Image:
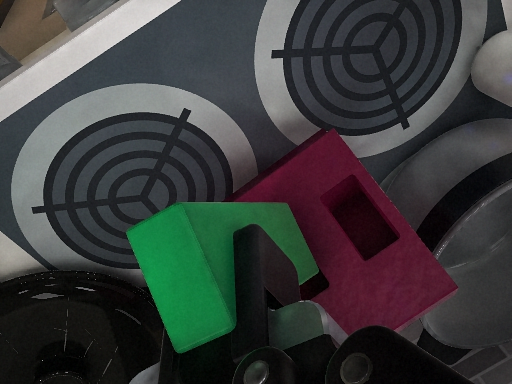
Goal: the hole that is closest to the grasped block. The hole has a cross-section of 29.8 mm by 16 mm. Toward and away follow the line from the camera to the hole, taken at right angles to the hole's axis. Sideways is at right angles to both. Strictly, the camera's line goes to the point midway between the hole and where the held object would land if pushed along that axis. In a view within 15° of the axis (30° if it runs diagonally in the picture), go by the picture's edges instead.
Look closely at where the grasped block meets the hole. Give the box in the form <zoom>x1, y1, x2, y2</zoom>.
<zoom>100, 70, 380, 350</zoom>
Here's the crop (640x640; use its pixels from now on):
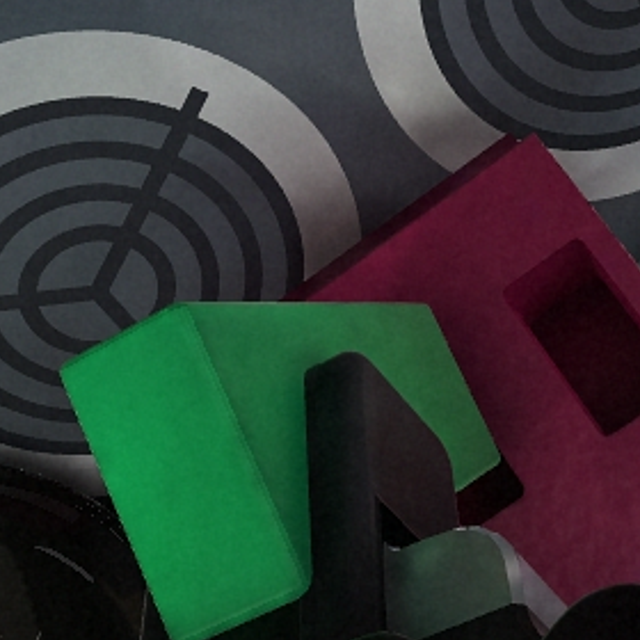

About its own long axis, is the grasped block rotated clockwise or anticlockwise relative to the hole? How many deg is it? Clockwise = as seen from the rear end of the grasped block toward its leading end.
Clockwise, 11°

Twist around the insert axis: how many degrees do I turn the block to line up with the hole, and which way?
11°, counterclockwise

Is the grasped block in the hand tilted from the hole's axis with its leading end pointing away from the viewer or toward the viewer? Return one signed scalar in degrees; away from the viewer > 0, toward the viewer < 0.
7

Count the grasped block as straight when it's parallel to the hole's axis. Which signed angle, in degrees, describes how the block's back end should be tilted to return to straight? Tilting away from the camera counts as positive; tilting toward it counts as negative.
+7°

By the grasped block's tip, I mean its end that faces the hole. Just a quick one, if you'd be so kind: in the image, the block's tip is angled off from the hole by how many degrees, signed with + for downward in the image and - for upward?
-12°

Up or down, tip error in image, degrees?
Up 12°

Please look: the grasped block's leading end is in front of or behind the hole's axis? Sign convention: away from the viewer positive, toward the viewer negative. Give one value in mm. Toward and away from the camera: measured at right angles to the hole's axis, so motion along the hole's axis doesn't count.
3.9

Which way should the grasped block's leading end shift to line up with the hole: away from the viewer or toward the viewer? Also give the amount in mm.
Toward, 3.9 mm

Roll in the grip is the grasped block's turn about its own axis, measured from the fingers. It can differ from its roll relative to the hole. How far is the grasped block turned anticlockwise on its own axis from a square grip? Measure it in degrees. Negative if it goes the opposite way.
-1

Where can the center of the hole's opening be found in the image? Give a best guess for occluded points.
(436, 443)

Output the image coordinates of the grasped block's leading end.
(426, 398)

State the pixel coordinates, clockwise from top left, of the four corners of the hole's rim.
(351, 397), (428, 342), (528, 492), (445, 549)

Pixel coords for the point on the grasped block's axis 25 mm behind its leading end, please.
(382, 412)

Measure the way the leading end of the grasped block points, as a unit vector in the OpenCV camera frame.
[0.31, 0.02, 0.95]

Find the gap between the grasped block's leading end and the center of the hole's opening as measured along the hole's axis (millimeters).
3.7 mm

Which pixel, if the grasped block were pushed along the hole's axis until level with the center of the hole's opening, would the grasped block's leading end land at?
(432, 402)

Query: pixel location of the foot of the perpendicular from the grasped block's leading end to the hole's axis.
(430, 440)

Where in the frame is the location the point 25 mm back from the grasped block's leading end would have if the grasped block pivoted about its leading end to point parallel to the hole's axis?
(379, 370)

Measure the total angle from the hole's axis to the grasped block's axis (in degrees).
14°
